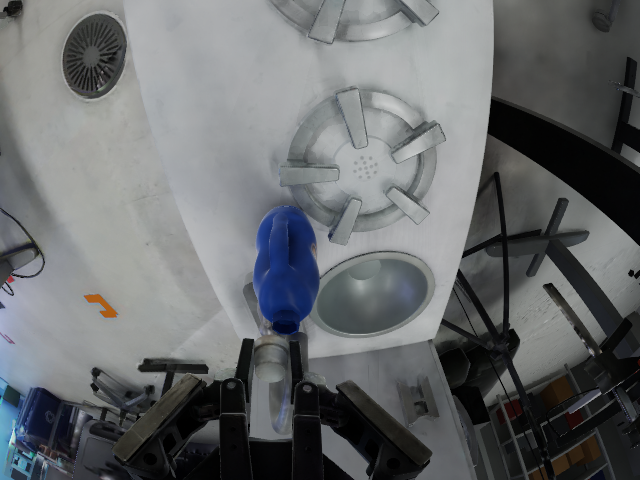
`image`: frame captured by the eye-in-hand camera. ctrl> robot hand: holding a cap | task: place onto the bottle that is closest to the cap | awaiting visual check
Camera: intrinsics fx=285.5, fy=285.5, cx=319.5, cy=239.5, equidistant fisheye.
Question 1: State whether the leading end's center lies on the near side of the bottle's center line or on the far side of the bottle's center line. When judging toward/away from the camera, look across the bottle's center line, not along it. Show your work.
Leading end at (271, 348), bottle at (285, 327)
Gap along the axis ≈ 14.6 mm
Pushed straight on, it lands at (272, 331)
Its miss has a component of 4.2 px to the far side
Scale that way ≈ 0.82 px/mm
Offset = 4.2 / 0.82 = 5.1 mm
=> Far side

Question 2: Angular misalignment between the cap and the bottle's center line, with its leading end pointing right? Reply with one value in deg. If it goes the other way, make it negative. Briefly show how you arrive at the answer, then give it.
Leading end at (271, 348)
20 mm back along its center line: (270, 368)
If it were straight, that would be at (270, 375)
The difference has a component of 0.1 px right
At about 1.61 px/mm, that's 0.1 / 1.61 = 0.1 mm
Its tail end leans asin(0.1 / 20) = 0° that way
=> 0

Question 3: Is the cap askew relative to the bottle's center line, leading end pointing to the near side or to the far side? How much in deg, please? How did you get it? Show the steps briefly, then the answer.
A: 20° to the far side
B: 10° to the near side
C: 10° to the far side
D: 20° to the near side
If it were straight, the cap would be seen about 59° from end-on
It's seen about 39° from end-on
Its tail end leans 59 - 39 = 20° to the near side, so its leading end points to the far side
=> A

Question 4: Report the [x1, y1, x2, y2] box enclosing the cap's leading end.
[252, 333, 289, 362]

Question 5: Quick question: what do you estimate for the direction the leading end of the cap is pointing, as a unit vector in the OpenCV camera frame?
[-0.11, -0.30, 0.95]
